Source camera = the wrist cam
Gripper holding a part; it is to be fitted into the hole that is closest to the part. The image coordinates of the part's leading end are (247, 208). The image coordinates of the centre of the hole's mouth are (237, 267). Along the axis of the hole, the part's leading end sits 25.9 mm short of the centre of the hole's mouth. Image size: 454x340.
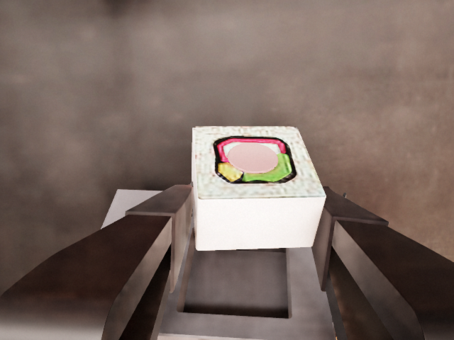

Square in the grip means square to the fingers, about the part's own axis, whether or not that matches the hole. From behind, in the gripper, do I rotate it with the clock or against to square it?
with

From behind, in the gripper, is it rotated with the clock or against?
against

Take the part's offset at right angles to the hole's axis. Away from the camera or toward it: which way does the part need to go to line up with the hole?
toward

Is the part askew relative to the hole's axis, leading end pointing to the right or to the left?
left

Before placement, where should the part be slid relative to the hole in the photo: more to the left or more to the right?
It should be slid more to the left.

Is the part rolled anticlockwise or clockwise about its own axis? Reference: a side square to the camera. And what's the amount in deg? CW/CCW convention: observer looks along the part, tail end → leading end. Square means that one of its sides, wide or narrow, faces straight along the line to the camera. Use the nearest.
anticlockwise, 13 deg

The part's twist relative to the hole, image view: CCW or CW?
CCW

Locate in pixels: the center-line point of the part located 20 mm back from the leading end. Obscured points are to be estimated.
(253, 161)

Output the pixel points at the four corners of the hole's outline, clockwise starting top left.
(192, 226), (288, 231), (292, 318), (175, 312)

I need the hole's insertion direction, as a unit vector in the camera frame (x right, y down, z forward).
[0.02, 0.78, 0.62]

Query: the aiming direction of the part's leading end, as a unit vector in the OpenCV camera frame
[-0.06, 0.79, 0.61]

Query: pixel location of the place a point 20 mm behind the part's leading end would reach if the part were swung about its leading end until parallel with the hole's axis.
(247, 162)
